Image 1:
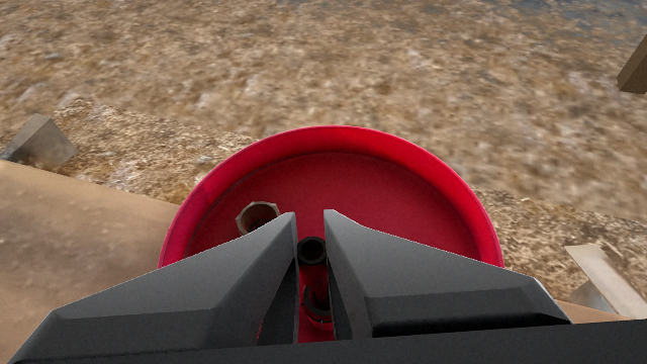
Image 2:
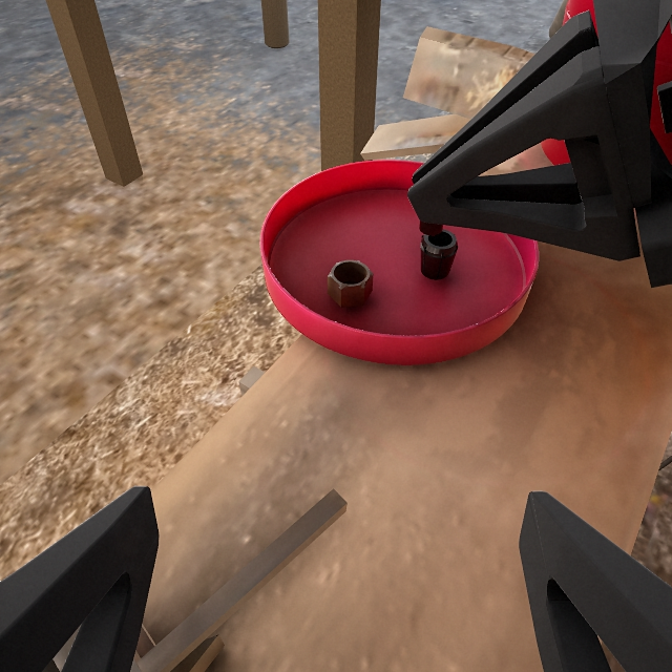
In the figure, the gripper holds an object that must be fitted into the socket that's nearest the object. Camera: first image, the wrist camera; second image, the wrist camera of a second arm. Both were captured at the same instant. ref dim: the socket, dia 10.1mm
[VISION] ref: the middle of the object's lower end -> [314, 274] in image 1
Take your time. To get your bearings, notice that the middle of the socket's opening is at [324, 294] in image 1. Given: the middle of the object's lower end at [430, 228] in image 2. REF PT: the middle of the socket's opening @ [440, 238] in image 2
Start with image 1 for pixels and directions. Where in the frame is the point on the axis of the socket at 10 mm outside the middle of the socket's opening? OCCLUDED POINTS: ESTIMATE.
[323, 282]
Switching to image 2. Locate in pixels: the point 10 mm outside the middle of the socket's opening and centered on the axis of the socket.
[443, 219]
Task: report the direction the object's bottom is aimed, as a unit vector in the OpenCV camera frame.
[0.06, 0.68, 0.73]
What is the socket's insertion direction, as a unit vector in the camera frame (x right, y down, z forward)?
[0.00, 0.67, 0.75]
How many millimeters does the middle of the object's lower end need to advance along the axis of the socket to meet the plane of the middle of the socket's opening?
6.3 mm
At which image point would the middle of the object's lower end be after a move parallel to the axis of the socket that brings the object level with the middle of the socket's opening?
[429, 241]
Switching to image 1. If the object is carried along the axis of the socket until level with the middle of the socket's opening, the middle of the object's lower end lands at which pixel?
[316, 282]
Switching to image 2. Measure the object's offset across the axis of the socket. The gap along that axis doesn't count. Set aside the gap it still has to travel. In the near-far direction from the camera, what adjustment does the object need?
Move it farther from the camera.
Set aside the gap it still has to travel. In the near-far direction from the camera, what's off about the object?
It's too near the camera.
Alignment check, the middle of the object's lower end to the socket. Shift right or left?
right
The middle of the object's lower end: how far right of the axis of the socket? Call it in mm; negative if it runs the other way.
-4.4
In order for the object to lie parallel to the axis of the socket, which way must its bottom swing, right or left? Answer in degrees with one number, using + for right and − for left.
-3
